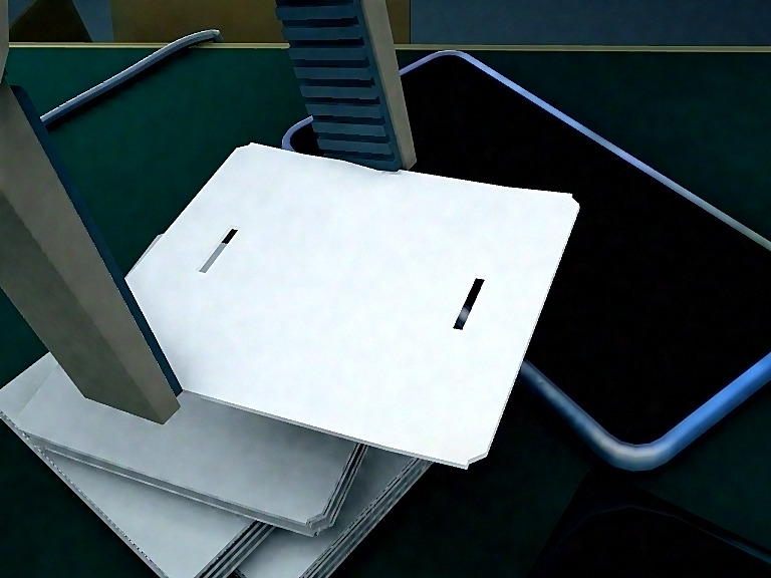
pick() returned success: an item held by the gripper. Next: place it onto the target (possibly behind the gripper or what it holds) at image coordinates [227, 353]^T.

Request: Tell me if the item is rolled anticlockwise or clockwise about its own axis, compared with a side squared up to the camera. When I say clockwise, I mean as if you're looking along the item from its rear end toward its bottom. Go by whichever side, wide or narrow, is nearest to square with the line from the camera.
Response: clockwise
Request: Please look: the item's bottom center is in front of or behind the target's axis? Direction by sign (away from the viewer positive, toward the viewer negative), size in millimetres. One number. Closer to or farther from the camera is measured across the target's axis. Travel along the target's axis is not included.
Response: -23.0
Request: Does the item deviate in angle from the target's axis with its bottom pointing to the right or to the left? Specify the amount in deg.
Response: left, 2°
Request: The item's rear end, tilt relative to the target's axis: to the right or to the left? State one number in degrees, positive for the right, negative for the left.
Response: 2
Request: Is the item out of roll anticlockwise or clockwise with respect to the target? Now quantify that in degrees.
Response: 0°
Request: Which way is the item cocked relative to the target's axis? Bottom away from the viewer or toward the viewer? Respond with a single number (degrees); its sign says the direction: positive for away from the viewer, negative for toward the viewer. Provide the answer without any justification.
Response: -3
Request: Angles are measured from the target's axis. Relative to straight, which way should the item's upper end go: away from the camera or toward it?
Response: Its upper end should go toward the camera.
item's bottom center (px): (337, 278)
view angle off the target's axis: 42°
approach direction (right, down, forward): [0.12, 0.67, 0.74]
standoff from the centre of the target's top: 36.4 mm
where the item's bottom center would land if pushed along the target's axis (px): (365, 390)
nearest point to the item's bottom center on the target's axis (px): (180, 244)
